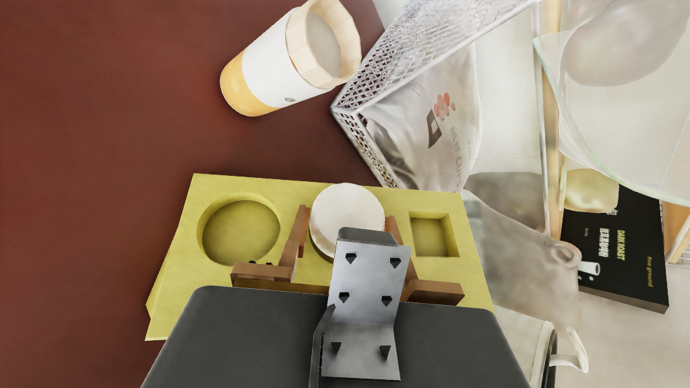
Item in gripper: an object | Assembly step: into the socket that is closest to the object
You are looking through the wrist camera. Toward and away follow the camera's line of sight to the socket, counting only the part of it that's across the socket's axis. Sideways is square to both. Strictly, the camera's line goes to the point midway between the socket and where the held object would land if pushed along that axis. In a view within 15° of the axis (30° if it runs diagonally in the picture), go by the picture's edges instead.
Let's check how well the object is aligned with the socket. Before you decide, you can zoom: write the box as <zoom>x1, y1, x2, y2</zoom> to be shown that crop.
<zoom>290, 180, 430, 320</zoom>
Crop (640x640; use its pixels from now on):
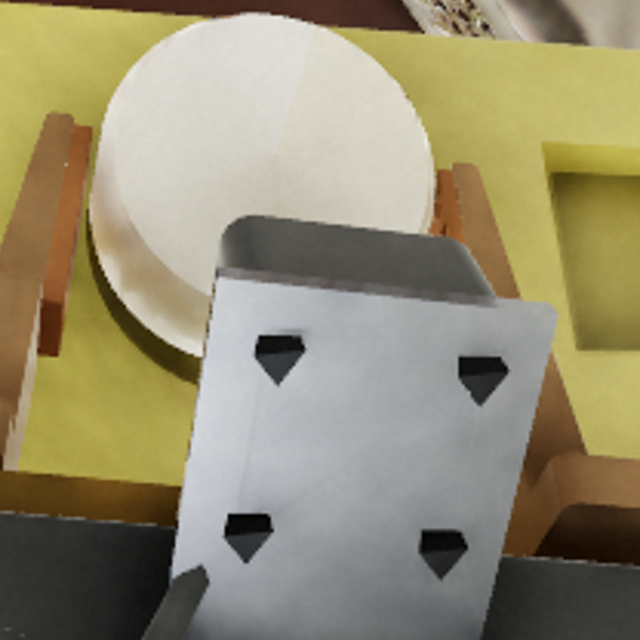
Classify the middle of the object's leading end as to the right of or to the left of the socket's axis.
left
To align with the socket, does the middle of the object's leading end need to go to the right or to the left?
right
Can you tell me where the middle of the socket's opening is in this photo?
(250, 230)
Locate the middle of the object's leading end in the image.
(246, 209)
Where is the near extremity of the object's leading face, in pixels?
(165, 340)
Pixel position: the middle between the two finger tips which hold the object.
(259, 172)
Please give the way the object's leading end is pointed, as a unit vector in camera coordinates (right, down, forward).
[-0.19, 0.46, 0.87]
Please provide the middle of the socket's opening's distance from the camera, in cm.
19.5 cm
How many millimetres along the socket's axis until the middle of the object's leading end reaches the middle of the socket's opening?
8.7 mm
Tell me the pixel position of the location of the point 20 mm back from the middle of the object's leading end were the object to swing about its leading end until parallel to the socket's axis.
(273, 163)
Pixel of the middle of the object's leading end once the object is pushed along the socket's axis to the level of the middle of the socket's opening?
(235, 226)
